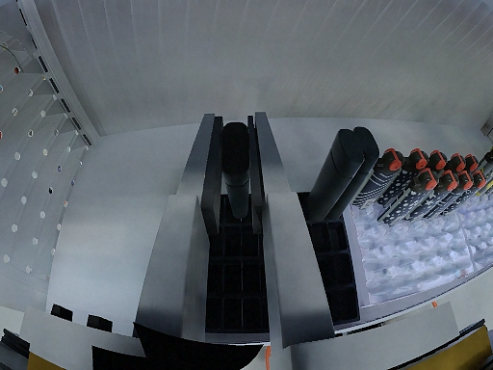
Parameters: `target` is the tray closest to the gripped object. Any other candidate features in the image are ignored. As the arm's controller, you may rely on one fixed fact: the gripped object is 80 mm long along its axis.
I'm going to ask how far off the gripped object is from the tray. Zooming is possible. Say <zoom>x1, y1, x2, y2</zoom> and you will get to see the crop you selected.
<zoom>120, 50, 350, 280</zoom>
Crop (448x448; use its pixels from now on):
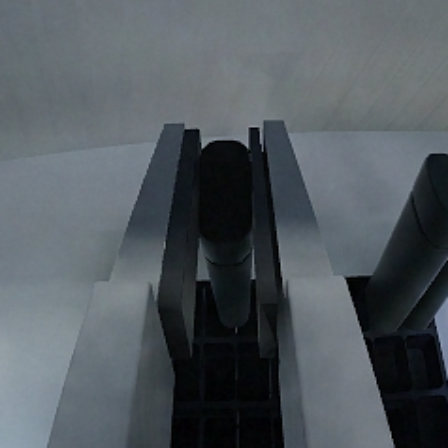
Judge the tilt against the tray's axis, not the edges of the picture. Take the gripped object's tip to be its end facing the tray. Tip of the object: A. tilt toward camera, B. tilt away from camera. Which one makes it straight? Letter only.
A
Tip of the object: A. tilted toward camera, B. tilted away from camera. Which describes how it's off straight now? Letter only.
B
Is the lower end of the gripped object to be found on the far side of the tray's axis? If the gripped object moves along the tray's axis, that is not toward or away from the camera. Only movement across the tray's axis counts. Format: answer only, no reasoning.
yes
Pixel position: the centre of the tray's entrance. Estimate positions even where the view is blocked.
[236, 309]
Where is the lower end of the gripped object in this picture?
[233, 297]
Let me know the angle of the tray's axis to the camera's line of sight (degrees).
27.7°
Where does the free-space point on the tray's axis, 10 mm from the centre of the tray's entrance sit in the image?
[234, 295]
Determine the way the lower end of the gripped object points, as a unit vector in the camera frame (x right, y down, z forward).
[-0.01, 0.33, 0.94]
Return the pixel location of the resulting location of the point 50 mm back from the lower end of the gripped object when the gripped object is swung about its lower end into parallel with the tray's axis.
[225, 202]
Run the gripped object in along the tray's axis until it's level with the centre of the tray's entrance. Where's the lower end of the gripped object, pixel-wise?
[234, 302]
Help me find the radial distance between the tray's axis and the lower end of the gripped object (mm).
3.1 mm
